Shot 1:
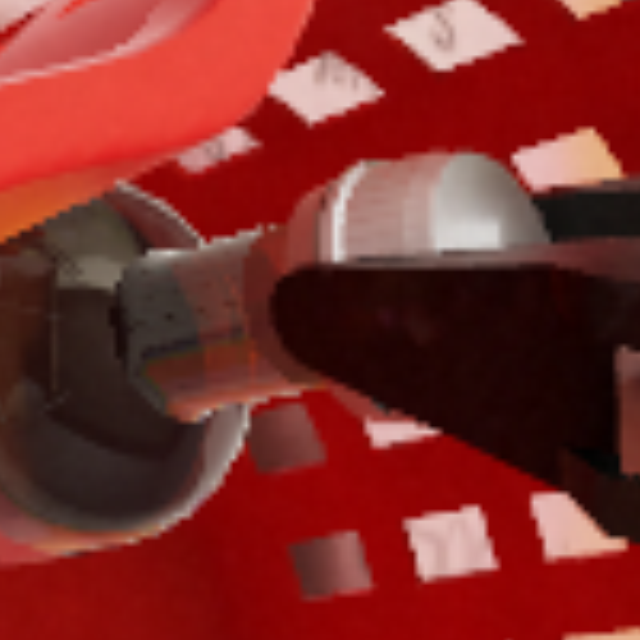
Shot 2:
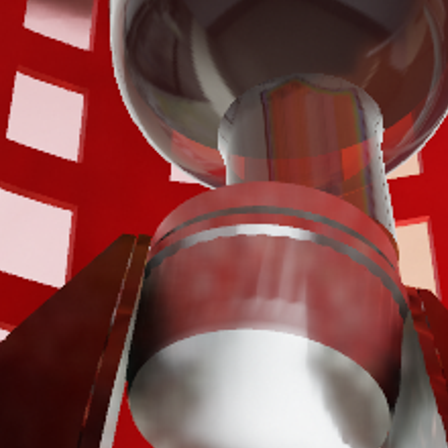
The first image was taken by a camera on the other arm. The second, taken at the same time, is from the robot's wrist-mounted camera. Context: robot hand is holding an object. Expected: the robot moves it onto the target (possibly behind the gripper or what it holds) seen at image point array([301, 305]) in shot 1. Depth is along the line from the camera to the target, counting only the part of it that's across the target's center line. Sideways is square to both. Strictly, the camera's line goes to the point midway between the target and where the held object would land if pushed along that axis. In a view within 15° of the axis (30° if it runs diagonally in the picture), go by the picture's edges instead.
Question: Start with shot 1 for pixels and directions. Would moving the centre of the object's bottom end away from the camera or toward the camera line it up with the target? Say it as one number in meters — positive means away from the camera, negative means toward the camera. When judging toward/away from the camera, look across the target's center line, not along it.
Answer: -0.0044

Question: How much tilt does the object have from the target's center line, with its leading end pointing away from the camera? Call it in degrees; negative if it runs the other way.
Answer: -8.2

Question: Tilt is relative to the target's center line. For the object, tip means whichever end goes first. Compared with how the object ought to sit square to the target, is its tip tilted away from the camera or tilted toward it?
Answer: Toward it

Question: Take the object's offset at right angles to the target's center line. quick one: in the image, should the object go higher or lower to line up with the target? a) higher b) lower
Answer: a

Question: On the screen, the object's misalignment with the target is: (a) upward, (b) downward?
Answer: (b) downward
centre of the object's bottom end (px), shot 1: x=356, y=305
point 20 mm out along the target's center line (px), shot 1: x=476, y=266
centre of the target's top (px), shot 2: x=315, y=263
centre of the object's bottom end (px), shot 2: x=273, y=269
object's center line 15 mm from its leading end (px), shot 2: x=258, y=412
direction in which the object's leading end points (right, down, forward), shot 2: [0.11, -0.71, 0.70]
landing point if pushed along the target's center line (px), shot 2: x=271, y=247
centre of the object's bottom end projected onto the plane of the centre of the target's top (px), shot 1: x=336, y=309

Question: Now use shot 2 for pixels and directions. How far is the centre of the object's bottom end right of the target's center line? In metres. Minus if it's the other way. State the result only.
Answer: -0.0036

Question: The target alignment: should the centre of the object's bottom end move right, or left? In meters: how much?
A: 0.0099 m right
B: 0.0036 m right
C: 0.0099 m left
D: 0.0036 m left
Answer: B
